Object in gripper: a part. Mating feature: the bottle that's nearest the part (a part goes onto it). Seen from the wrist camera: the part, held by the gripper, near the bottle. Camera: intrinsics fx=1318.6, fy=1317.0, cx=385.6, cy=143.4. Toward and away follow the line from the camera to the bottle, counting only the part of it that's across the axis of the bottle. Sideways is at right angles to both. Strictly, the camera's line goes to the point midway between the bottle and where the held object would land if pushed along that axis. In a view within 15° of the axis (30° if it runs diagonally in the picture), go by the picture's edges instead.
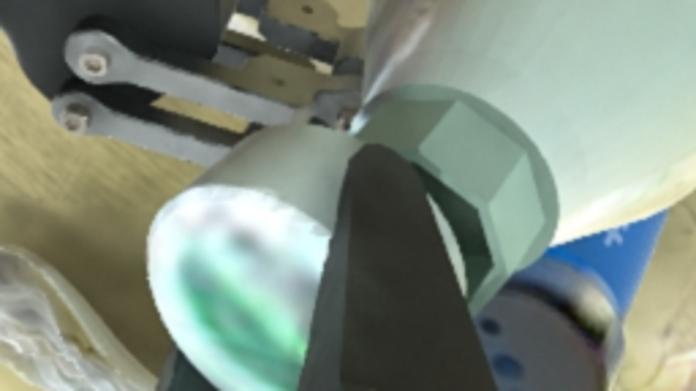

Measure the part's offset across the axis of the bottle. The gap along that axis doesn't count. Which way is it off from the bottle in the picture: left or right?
Left
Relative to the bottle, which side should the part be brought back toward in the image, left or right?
Right
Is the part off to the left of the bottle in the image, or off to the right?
It's off to the left.
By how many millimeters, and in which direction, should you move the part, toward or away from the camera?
2.9 mm away from the camera
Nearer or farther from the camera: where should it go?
farther
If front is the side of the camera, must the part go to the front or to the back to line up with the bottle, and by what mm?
To the back, 2.9 mm.
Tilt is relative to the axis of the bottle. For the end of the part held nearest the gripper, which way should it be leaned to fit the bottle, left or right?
right
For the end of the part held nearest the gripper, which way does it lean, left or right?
left
